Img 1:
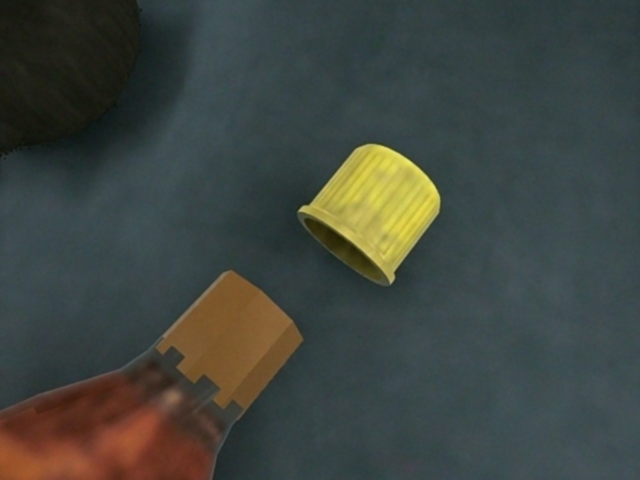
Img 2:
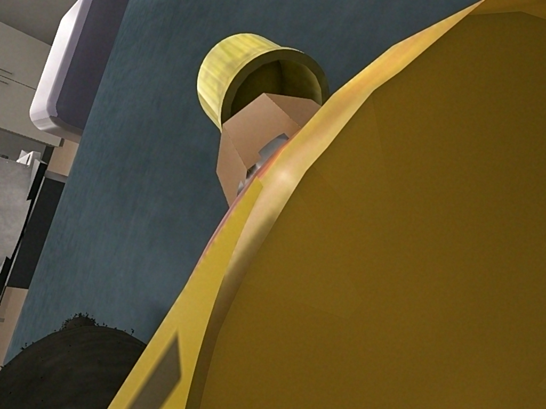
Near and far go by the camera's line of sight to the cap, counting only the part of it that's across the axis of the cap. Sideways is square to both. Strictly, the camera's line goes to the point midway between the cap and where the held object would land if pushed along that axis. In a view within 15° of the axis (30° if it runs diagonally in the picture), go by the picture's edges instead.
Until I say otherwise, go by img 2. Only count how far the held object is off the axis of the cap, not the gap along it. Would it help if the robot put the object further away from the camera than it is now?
Yes
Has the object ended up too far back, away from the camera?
No
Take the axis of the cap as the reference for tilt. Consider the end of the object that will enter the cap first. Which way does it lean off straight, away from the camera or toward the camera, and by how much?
Away from the camera, 12°
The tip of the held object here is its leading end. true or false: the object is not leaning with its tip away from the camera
false
